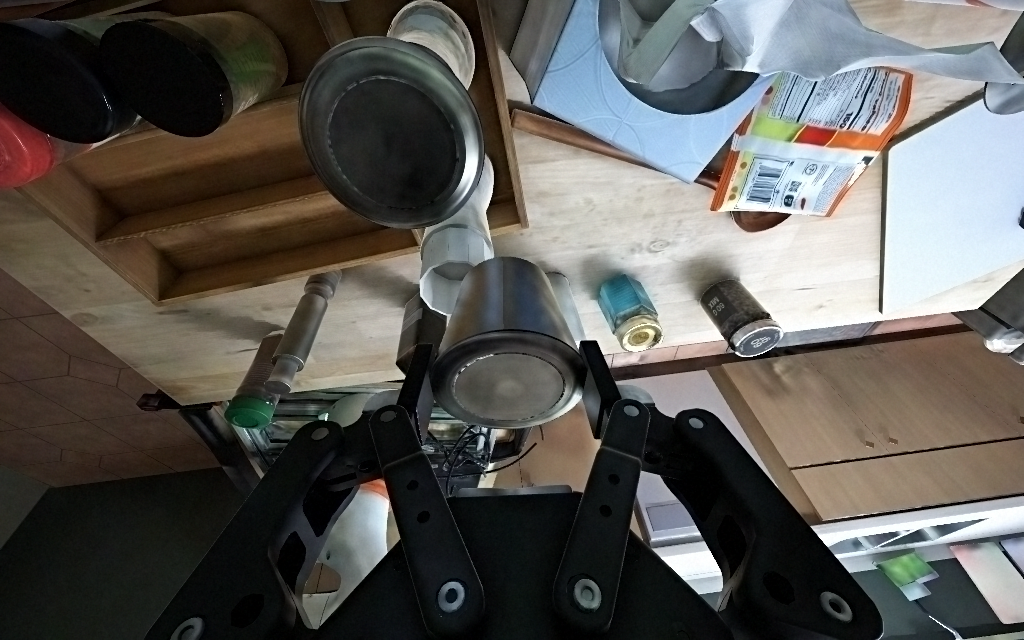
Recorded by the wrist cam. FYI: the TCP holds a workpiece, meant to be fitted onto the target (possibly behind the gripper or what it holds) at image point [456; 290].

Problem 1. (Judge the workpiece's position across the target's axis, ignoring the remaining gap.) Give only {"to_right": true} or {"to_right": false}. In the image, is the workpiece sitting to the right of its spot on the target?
{"to_right": true}
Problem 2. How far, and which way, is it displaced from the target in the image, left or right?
26.8 mm right
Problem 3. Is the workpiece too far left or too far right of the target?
right
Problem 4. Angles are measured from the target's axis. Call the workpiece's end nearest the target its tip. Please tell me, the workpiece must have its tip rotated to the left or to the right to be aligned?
To the left.
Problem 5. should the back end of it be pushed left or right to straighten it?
right
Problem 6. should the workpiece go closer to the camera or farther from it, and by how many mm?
farther from the camera, 12.0 mm
